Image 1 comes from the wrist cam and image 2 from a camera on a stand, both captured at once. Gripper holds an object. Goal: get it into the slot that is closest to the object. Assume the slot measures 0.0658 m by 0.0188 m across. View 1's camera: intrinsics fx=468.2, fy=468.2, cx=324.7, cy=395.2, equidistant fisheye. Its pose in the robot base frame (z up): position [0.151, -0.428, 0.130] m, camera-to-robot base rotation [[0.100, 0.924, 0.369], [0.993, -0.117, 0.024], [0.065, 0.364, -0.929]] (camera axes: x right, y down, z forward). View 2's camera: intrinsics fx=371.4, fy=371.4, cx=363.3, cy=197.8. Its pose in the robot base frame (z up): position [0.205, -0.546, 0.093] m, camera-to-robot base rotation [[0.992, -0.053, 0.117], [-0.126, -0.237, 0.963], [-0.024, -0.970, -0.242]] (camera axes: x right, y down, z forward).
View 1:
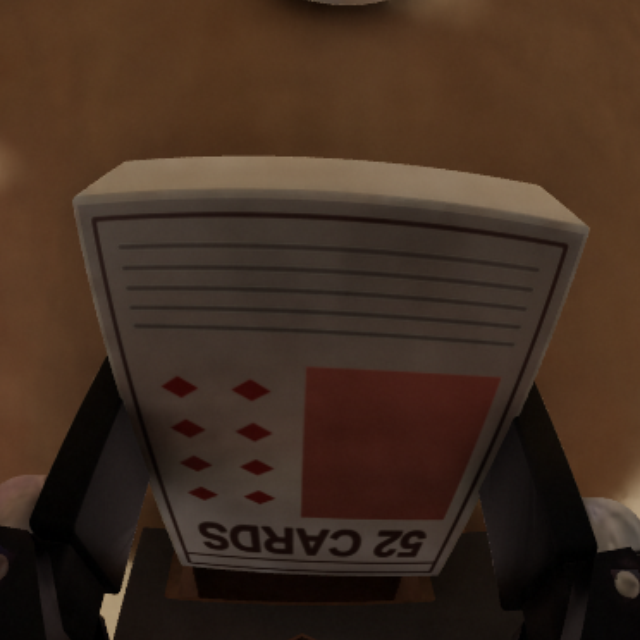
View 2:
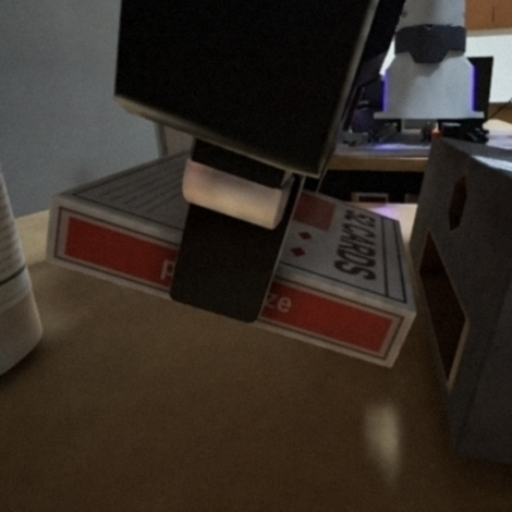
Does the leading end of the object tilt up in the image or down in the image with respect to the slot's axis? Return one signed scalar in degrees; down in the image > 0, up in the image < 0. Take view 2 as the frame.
8
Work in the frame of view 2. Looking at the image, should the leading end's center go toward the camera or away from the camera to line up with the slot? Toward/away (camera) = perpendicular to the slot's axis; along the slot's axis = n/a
toward
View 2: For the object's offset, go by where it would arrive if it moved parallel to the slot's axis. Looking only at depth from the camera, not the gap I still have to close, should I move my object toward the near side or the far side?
Toward the near side.
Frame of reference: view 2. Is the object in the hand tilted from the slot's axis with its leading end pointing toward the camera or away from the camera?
away
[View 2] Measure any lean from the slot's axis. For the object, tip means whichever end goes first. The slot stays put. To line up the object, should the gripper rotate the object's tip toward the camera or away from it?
Rotate the tip 5° toward the camera.
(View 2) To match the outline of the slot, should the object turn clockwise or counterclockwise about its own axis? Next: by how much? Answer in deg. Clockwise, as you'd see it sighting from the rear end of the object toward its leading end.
counterclockwise, 3°
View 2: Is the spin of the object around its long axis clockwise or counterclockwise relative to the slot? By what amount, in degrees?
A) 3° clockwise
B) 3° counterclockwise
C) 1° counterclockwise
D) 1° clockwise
A
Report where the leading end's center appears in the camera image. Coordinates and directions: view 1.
(311, 544)
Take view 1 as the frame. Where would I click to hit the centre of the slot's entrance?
(300, 573)
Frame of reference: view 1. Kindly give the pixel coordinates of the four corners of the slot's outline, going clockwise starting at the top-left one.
(187, 542), (410, 546), (422, 598), (177, 596)
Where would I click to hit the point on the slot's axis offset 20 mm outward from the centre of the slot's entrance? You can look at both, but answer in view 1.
(303, 527)
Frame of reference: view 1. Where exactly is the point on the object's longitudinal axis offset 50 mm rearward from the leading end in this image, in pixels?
(320, 401)
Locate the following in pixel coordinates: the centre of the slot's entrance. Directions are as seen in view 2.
(435, 287)
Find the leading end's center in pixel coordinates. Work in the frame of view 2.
(396, 278)
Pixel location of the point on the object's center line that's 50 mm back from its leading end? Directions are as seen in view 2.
(253, 230)
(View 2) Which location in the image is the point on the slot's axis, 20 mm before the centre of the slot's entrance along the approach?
(376, 277)
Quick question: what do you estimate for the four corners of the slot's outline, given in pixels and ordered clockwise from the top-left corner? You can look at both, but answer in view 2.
(428, 229), (465, 318), (447, 383), (419, 270)
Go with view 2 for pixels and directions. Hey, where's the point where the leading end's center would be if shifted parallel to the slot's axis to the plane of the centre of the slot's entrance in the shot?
(434, 284)
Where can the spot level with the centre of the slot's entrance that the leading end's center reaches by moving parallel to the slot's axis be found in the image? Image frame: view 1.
(308, 573)
